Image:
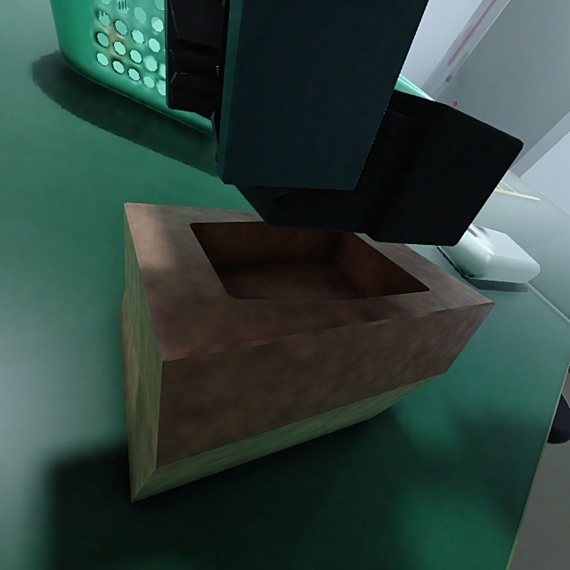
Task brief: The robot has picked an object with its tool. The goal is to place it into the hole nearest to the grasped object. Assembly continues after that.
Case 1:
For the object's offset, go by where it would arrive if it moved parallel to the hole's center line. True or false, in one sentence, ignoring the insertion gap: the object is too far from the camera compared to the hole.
True, it is too far from the camera.
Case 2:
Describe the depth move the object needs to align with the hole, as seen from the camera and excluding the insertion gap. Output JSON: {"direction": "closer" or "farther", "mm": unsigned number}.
{"direction": "closer", "mm": 2.4}
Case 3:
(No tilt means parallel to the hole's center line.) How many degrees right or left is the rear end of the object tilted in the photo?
4° right.
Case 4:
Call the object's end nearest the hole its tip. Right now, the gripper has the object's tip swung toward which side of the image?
Left
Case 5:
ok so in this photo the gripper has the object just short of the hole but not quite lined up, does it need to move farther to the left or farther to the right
farther to the left
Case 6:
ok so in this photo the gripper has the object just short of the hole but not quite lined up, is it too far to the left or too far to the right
too far to the right
